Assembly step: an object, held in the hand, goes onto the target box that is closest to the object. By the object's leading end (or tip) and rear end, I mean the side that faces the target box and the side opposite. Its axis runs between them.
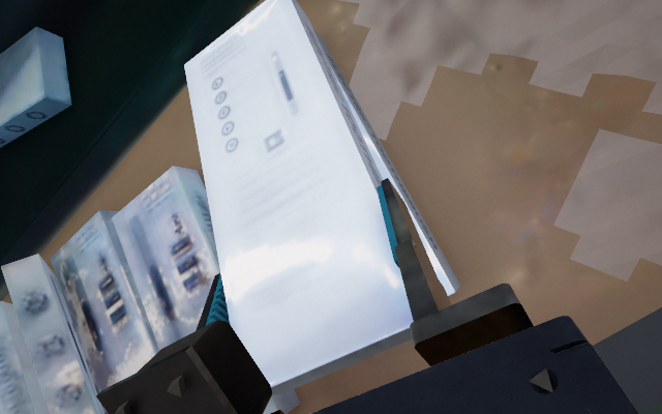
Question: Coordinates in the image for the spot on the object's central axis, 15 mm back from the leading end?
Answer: [282, 161]

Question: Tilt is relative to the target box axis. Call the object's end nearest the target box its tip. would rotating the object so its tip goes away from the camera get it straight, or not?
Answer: yes

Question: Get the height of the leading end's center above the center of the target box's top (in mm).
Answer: 47.1

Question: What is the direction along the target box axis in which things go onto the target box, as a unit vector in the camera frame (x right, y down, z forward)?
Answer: [0.41, 0.05, 0.91]

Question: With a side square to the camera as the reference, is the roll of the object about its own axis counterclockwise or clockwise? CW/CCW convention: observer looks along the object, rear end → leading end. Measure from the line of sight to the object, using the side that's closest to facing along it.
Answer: Clockwise

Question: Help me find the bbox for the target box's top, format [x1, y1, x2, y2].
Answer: [219, 17, 457, 348]

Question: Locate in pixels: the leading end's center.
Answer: [297, 172]

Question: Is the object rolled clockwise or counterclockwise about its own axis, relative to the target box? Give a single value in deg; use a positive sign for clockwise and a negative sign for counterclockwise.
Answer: 1

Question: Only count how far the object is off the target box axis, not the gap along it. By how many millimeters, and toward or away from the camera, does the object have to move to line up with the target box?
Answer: 8.8 mm away from the camera.

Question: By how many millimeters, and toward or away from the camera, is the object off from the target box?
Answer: 8.8 mm toward the camera.

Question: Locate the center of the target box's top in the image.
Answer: [320, 175]

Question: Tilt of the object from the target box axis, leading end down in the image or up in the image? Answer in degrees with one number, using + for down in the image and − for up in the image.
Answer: 14

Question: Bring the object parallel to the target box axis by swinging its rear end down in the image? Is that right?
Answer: Yes

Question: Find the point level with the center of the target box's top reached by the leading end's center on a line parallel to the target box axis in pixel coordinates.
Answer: [330, 180]

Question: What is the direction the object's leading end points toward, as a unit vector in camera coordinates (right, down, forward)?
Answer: [0.46, 0.32, 0.83]
